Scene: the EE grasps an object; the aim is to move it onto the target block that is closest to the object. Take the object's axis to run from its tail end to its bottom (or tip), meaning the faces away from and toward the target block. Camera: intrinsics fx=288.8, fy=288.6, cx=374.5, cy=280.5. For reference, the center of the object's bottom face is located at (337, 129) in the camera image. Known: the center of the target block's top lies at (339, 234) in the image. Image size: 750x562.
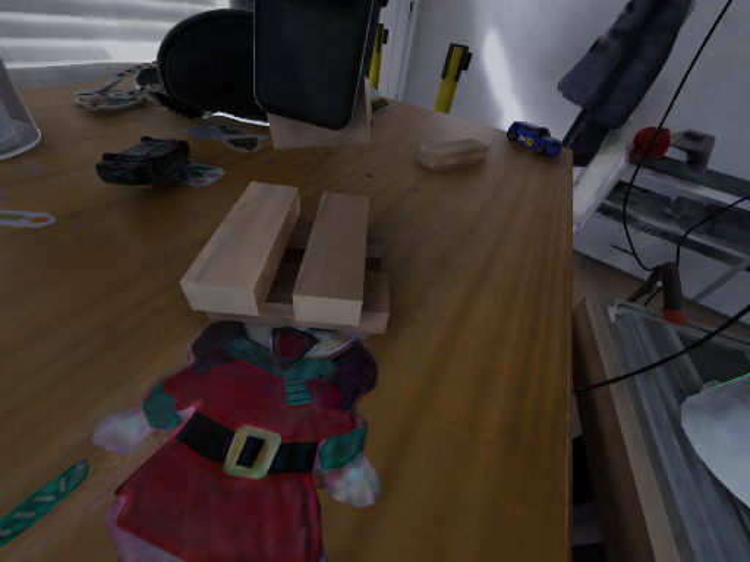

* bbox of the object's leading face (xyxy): [274, 118, 371, 149]
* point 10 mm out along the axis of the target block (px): (340, 215)
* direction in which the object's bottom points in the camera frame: [0.05, 0.83, 0.56]
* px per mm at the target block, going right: 2.3
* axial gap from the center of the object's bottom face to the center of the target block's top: 40 mm
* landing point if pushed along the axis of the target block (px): (333, 222)
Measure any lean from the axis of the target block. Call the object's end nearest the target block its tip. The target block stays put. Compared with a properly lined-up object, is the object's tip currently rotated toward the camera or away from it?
The tip is rotated 11° toward the camera.
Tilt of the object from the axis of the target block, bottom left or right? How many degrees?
10° right
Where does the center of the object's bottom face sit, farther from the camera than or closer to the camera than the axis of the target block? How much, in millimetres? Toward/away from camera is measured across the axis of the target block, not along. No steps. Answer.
10 mm farther
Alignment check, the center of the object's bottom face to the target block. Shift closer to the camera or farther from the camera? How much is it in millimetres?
10 mm closer
